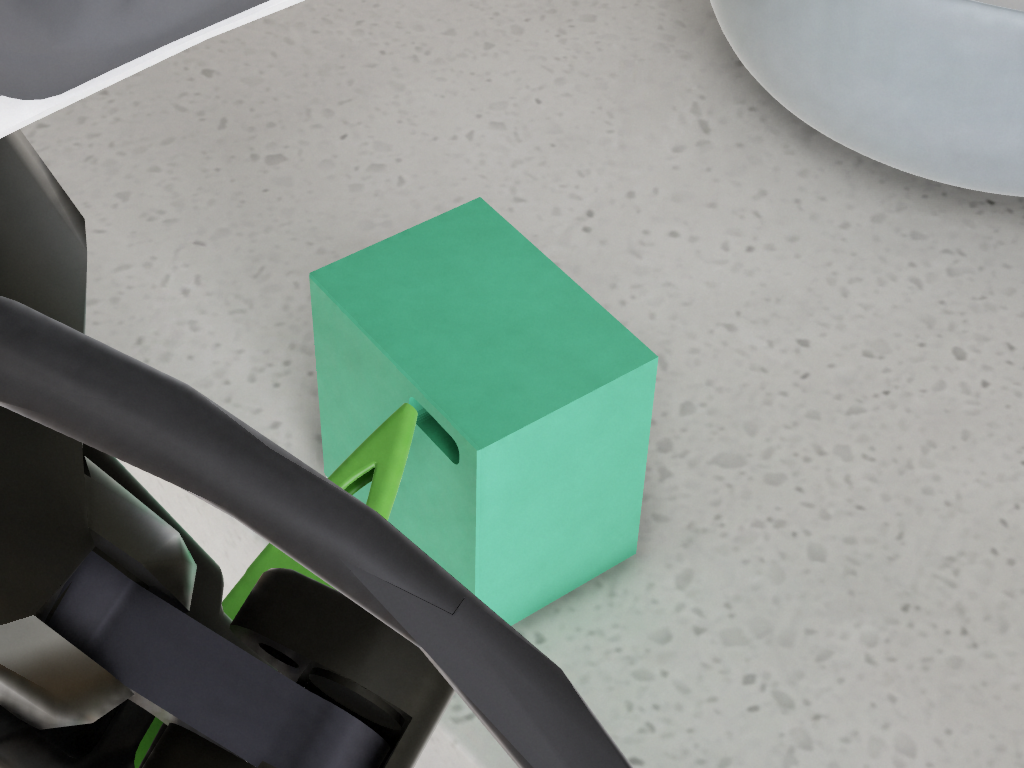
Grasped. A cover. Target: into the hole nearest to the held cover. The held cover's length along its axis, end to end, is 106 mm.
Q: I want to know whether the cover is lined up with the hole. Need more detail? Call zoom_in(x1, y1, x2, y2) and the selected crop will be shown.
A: zoom_in(250, 240, 550, 540)
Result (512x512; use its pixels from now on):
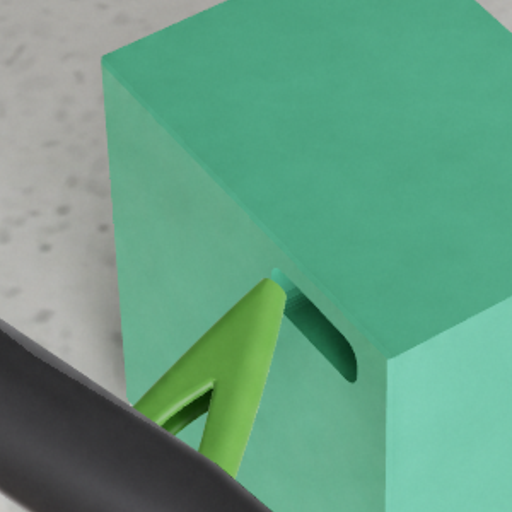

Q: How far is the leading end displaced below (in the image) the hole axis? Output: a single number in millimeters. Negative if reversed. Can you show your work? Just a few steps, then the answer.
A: Leading end at (275, 288), hole at (313, 324)
Gap along the axis ≈ 5.8 mm
Pushed straight in, it lands at (323, 264)
Its miss has a component of 50.0 px up in the image
Scale that way ≈ 9.8 px/mm
Offset = 50.0 / 9.8 = 5.1 mm
Final answer: -5.1

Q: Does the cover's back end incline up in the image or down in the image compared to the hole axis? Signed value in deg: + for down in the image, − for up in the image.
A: +30

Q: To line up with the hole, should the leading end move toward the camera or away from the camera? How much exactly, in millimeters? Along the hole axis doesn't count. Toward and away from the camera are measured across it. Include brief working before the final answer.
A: Leading end at (275, 288), hole at (313, 324)
Gap along the axis ≈ 5.8 mm
Pushed straight in, it lands at (323, 264)
Its miss has a component of 35.5 px toward the camera
Scale that way ≈ 3.81 px/mm
Offset = 35.5 / 3.81 = 9.3 mm
Final answer: 9.3 mm away

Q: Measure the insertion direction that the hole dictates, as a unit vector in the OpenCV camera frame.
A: [0.81, -0.41, 0.43]

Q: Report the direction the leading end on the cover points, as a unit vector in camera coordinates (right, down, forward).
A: [0.50, -0.81, 0.31]
